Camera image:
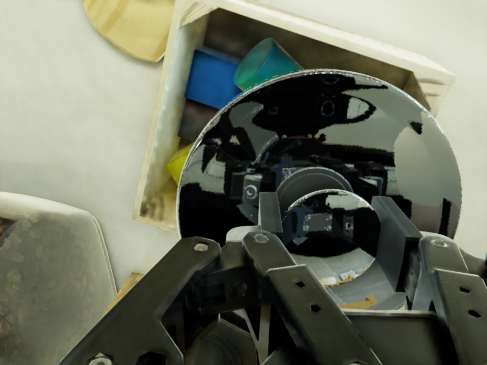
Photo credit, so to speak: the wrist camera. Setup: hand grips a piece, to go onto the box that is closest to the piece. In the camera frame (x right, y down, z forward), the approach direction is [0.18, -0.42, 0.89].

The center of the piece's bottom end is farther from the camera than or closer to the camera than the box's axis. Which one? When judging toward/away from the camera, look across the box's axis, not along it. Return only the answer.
Farther
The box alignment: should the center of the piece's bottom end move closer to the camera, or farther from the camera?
Closer
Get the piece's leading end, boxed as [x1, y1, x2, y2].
[181, 68, 445, 315]
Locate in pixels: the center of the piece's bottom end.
x=312, y=204
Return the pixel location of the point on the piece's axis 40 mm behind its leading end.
x=328, y=241
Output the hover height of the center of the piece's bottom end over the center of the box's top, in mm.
17 mm
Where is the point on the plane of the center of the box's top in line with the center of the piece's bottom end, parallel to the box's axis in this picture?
x=313, y=189
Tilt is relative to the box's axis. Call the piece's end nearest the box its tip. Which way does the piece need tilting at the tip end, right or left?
Right
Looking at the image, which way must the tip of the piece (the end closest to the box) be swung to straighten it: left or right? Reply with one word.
right
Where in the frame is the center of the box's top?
x=269, y=158
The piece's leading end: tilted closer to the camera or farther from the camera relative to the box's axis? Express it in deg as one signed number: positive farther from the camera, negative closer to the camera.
9
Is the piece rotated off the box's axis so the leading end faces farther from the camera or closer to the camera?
Farther
